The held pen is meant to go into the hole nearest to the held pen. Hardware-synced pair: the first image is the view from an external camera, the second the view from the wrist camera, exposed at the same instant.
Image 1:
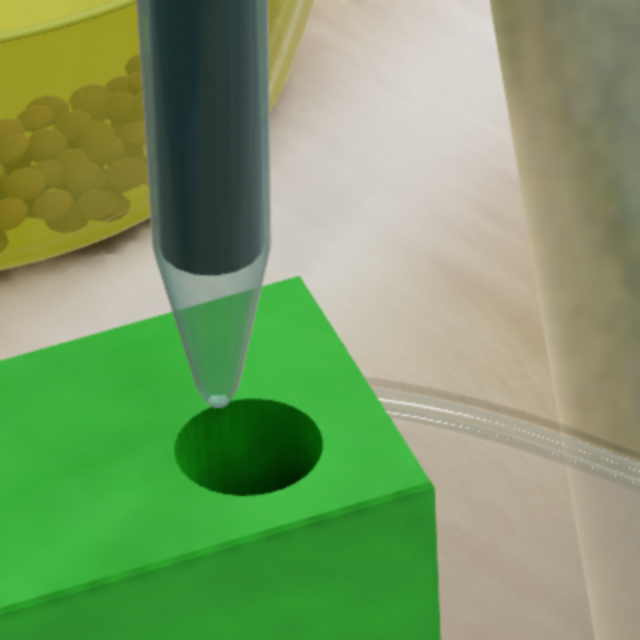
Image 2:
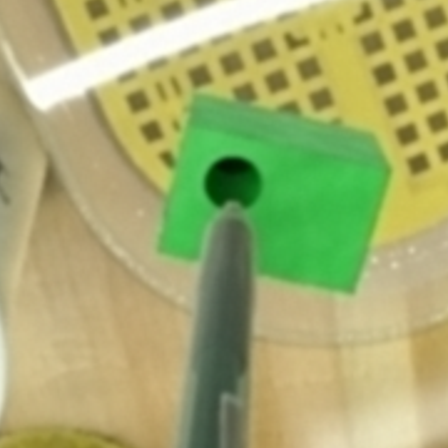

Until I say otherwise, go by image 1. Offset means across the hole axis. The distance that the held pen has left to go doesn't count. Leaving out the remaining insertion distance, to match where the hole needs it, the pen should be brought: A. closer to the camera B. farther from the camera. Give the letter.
A
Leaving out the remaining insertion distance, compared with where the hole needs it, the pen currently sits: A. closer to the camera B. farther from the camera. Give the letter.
B
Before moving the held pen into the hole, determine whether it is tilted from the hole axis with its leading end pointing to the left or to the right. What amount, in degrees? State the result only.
1° left
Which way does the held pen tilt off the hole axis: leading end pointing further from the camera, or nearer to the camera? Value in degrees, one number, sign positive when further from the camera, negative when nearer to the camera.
-1
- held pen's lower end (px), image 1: (218, 401)
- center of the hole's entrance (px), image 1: (248, 446)
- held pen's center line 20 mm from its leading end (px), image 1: (211, 226)
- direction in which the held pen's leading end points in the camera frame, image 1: [0.05, 0.76, 0.64]
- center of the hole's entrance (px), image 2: (233, 184)
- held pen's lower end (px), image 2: (233, 206)
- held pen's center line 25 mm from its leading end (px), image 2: (229, 251)
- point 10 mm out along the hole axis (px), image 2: (232, 199)
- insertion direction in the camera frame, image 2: [-0.06, -0.22, 0.97]
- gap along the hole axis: 2.4 mm
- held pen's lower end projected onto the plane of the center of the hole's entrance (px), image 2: (233, 202)
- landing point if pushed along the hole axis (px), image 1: (219, 421)
